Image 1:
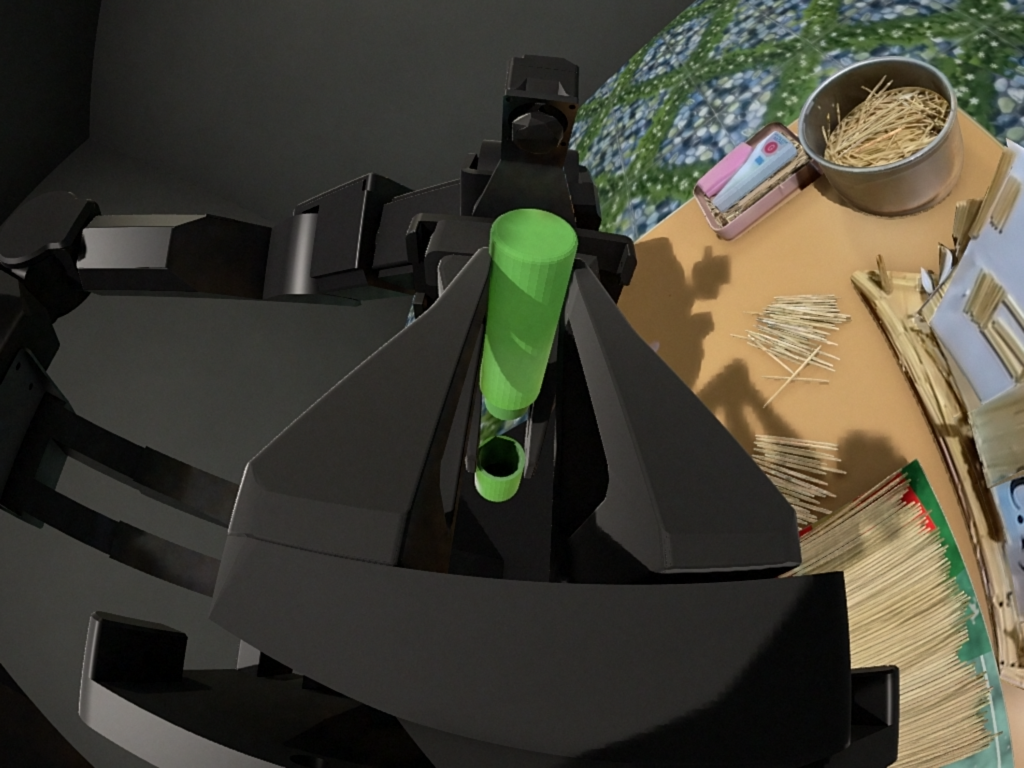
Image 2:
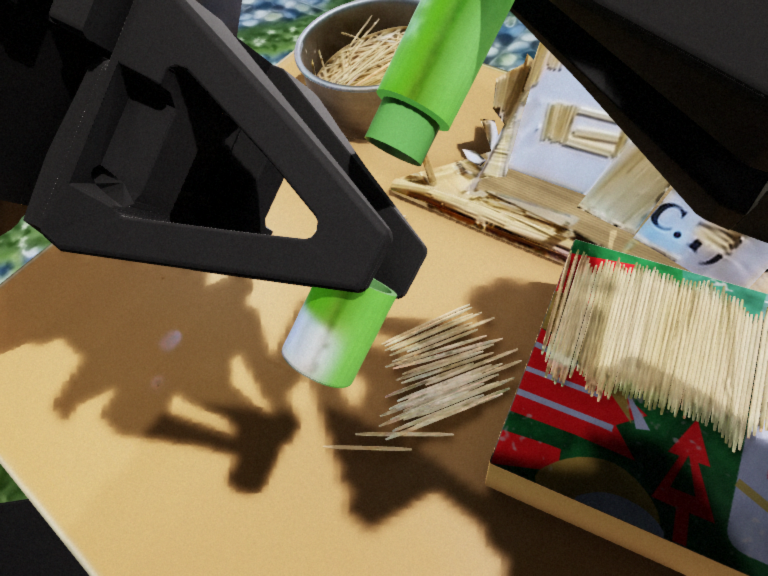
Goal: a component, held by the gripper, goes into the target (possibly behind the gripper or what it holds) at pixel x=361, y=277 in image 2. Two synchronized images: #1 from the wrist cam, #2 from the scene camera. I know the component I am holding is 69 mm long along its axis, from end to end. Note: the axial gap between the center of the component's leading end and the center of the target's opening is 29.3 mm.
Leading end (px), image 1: (507, 401)
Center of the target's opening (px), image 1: (500, 457)
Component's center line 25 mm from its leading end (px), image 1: (514, 354)
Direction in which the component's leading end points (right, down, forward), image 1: [-0.10, 0.56, 0.82]
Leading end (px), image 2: (392, 151)
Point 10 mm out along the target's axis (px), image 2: (380, 239)
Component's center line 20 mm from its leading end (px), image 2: (432, 71)
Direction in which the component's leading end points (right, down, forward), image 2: [-0.45, 0.89, 0.12]
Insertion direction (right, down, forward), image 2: [-0.45, 0.89, 0.13]
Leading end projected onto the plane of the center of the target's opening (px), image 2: (337, 264)
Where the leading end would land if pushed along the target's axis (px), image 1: (501, 440)
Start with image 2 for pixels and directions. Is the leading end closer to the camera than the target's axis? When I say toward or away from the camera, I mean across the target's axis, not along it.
No
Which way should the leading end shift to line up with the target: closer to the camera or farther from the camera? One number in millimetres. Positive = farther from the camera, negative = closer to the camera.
-3.3
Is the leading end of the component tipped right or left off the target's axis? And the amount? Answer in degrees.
0°
